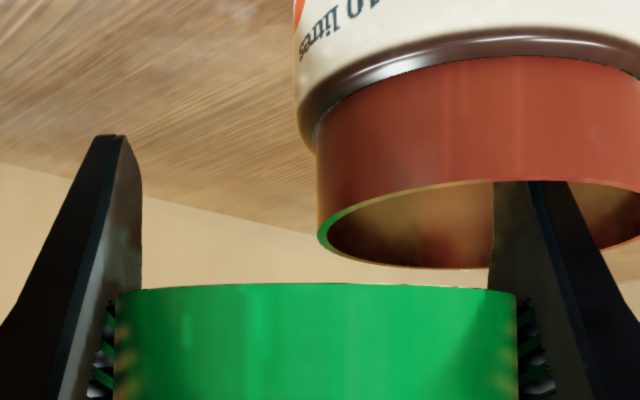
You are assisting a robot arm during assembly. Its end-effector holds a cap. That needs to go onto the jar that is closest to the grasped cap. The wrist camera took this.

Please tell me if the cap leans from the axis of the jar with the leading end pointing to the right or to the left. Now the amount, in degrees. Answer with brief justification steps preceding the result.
Leading end at [316, 298]
10 mm back along its center line: [316, 357]
If it were straight, that would be at [316, 356]
The difference has a component of 1.5 px to the left
At about 5.83 px/mm, that's 1.5 / 5.83 = 0.3 mm
Its back end leans asin(0.3 / 10) = 2° that way, so its leading end points to the right
Answer: 2 degrees right

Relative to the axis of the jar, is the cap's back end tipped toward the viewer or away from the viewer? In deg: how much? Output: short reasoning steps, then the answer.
If it were straight, the cap would be seen about 80° from end-on
It's seen about 86° from end-on
Its back end leans 86 - 80 = 6° away from the viewer, so its leading end points toward the viewer
Answer: 6 degrees away

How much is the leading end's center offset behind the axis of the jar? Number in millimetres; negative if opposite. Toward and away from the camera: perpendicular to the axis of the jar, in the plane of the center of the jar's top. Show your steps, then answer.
Leading end at [316, 298], jar at [486, 233]
Gap along the axis ≈ 10.3 mm
Pushed straight on, it lands at [315, 240]
Its miss has a component of 0.3 px away from the viewer
Scale that way ≈ 1.45 px/mm
Offset = 0.3 / 1.45 = 0.2 mm
Answer: 0.2

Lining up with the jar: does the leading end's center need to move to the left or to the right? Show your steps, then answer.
Leading end at [316, 298], jar at [486, 233]
Gap along the axis ≈ 10.3 mm
Pushed straight on, it lands at [315, 240]
Its miss has a component of 171.5 px to the left
Scale that way ≈ 5.73 px/mm
Offset = 171.5 / 5.73 = 29.9 mm
Answer: Right
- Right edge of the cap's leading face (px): [513, 296]
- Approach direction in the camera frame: [-0.01, -0.95, 0.30]
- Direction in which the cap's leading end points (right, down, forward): [0.00, -0.98, 0.19]
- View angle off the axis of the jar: 75 degrees
